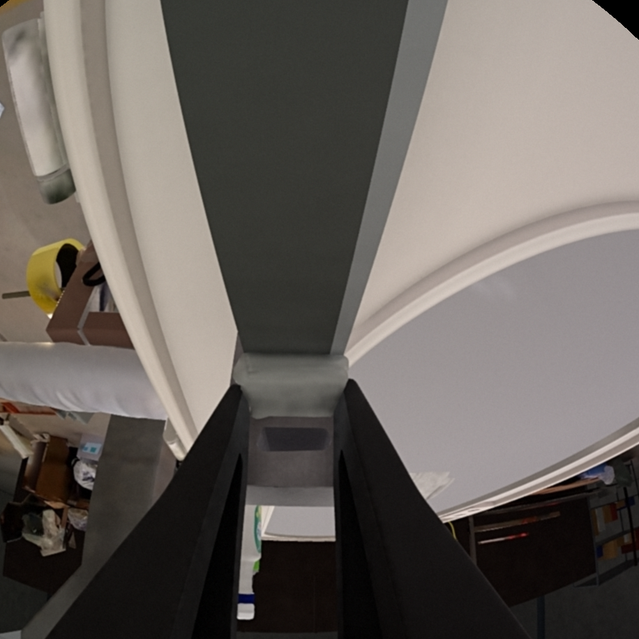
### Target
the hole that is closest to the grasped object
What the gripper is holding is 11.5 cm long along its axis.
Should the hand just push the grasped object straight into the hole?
No. Tilt the grasped object's back end 10° to the far side, pivoting on its leading end. Then slide it straight in.
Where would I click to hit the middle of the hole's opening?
[294, 439]
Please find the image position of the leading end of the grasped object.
[292, 408]
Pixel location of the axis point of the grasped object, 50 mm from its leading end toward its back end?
[295, 294]
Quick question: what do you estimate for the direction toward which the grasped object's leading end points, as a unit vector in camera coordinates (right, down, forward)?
[-0.03, 0.34, 0.94]
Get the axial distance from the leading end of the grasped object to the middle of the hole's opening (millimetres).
23.7 mm
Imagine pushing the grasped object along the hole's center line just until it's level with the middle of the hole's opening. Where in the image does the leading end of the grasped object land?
[293, 440]
